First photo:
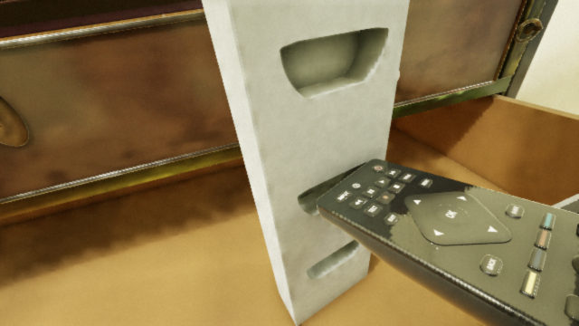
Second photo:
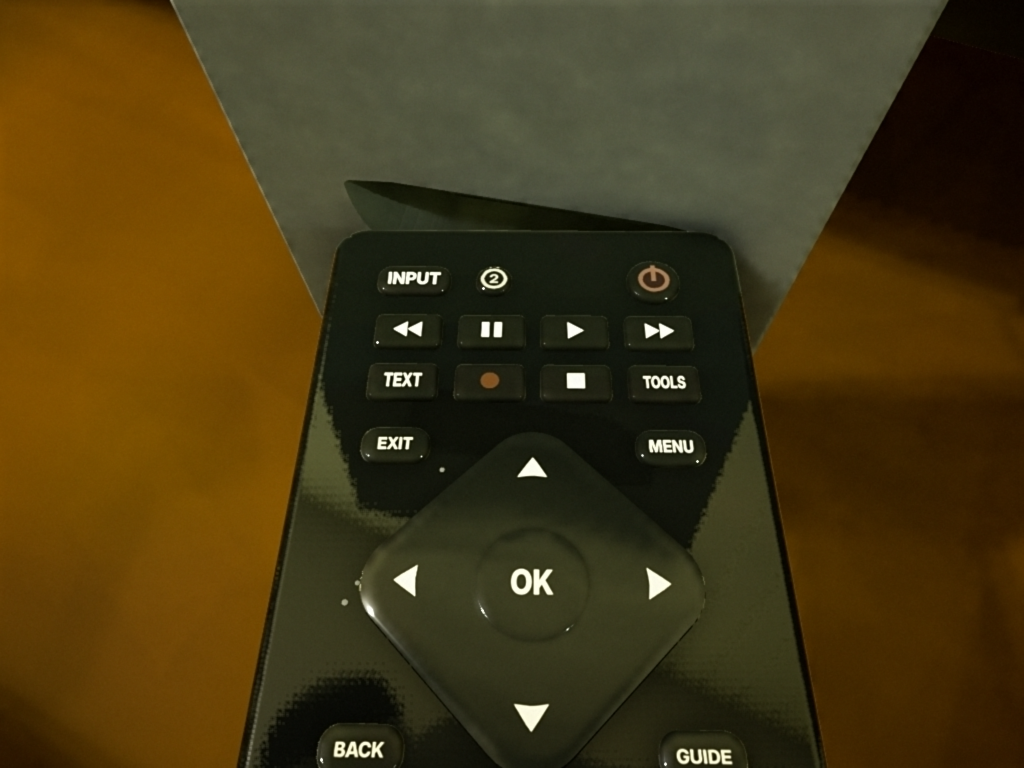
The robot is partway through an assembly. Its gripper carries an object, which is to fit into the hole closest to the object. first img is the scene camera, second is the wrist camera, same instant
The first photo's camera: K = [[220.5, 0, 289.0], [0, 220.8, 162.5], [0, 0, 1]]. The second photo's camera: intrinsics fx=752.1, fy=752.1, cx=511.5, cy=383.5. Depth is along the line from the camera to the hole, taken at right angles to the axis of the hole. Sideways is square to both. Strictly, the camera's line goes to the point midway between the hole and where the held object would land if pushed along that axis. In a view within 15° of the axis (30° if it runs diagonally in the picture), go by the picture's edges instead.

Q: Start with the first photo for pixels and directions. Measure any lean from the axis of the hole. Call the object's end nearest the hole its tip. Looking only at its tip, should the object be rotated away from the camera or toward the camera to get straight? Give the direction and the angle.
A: Away from the camera, 2.1°
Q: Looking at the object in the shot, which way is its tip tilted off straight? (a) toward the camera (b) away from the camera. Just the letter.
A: a
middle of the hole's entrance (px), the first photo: (338, 189)
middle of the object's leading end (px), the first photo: (346, 190)
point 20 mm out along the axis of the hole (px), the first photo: (362, 209)
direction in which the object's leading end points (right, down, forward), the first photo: [-0.64, -0.27, 0.72]
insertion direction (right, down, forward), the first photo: [-0.49, -0.43, 0.75]
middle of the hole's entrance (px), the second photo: (527, 250)
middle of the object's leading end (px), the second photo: (532, 272)
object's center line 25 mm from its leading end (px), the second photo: (532, 416)
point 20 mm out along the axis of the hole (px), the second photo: (499, 360)
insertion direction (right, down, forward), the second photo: [0.21, -0.88, 0.43]
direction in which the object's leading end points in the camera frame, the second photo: [0.02, -0.84, 0.54]
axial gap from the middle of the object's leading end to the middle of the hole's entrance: 6 mm
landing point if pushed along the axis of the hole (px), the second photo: (540, 243)
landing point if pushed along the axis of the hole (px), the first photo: (340, 185)
